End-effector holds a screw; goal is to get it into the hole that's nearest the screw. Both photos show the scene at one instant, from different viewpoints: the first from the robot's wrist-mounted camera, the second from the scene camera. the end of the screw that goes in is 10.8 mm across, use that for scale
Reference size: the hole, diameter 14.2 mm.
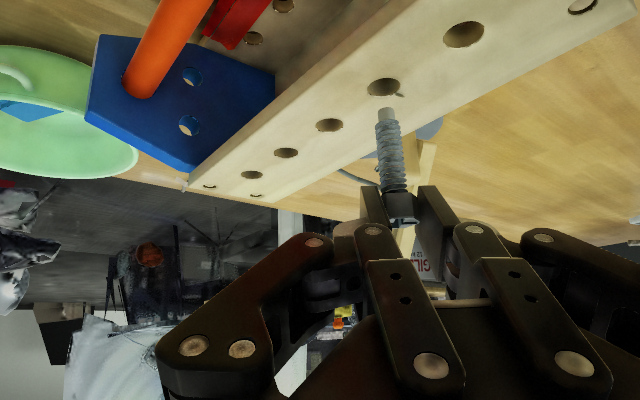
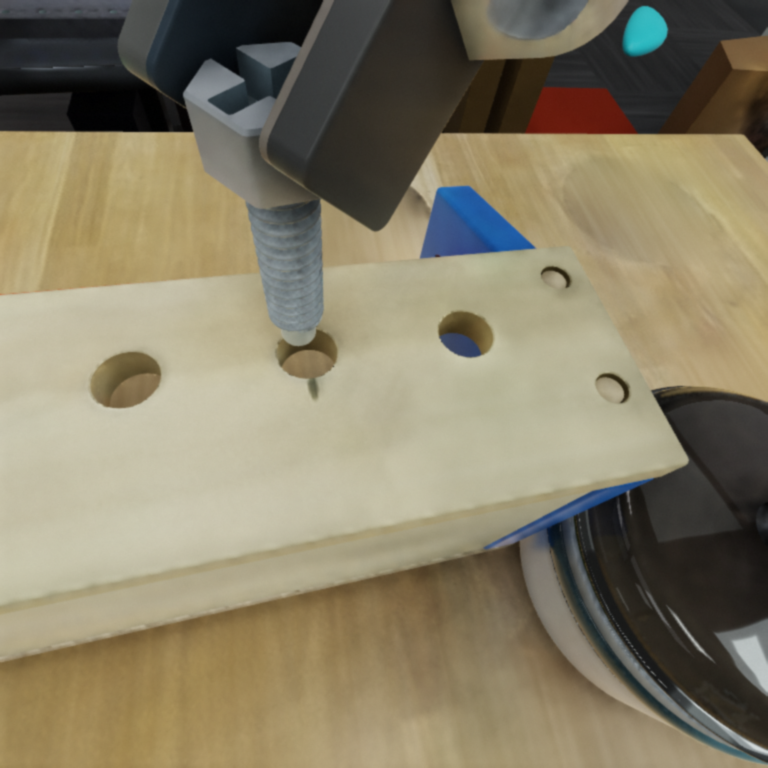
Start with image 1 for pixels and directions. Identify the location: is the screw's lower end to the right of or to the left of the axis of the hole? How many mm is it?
Left, 0.2 mm
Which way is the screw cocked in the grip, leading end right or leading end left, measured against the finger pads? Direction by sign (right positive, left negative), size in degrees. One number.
-1
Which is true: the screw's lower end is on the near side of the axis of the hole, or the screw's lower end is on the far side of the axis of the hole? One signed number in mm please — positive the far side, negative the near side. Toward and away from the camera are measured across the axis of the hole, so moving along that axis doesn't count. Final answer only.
2.2
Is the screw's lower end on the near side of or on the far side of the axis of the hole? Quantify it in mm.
Far side, 2.2 mm
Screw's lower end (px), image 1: (385, 110)
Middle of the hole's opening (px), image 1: (383, 87)
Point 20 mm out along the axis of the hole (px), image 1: (388, 128)
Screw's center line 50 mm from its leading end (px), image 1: (397, 220)
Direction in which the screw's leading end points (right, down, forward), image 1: [-0.04, -0.95, 0.31]
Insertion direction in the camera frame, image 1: [-0.04, -0.95, 0.32]
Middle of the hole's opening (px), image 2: (307, 351)
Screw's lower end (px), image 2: (298, 333)
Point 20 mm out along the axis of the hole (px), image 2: (303, 297)
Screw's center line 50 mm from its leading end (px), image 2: (271, 93)
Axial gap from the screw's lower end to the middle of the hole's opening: 10.2 mm
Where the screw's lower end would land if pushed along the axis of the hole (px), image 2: (301, 358)
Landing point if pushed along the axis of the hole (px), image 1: (383, 90)
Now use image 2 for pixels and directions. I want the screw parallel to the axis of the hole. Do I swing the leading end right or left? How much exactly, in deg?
Left, 1°
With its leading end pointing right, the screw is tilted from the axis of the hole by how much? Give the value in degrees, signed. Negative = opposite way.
1
